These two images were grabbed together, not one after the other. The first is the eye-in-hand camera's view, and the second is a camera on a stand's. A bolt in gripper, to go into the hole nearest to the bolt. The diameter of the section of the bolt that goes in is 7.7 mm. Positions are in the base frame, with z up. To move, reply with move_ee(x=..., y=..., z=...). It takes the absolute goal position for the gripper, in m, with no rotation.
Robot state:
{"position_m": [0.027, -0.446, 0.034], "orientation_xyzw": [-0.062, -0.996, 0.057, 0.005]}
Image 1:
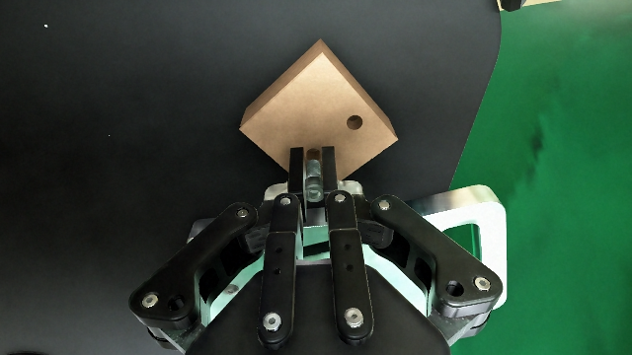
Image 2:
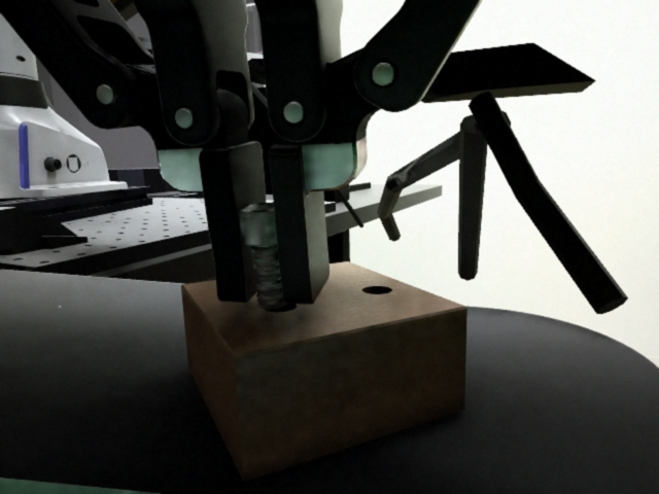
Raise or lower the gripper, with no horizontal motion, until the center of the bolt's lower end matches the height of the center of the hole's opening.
move_ee(x=0.027, y=-0.446, z=0.031)
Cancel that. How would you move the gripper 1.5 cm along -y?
move_ee(x=0.027, y=-0.461, z=0.034)
